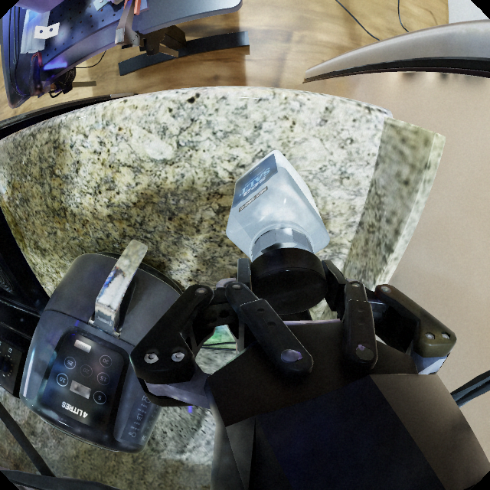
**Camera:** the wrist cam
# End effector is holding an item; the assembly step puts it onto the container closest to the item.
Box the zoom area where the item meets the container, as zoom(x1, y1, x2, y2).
zoom(220, 210, 350, 340)
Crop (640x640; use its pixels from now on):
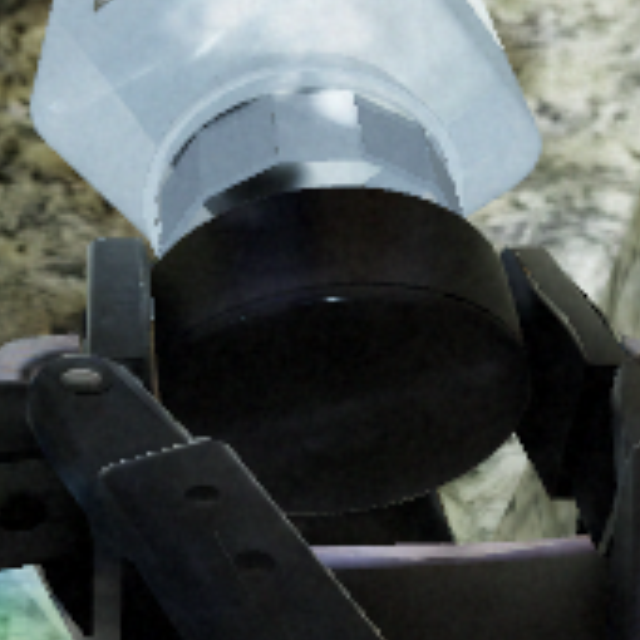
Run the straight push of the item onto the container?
Not yet. Tilt the item's back end 8° closer to the camera, pivoting on its leading end. Shift the item 3.8 mm farther from the camera. Then guide it straight on.
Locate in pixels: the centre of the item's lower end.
(323, 314)
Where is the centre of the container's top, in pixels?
(316, 278)
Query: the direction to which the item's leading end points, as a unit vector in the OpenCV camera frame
[0.02, -0.71, 0.70]
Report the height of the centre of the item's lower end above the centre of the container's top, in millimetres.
11.9 mm
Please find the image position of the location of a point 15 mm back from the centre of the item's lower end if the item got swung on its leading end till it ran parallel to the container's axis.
(333, 391)
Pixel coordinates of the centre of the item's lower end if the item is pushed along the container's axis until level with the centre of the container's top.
(316, 260)
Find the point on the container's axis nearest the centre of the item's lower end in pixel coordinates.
(322, 333)
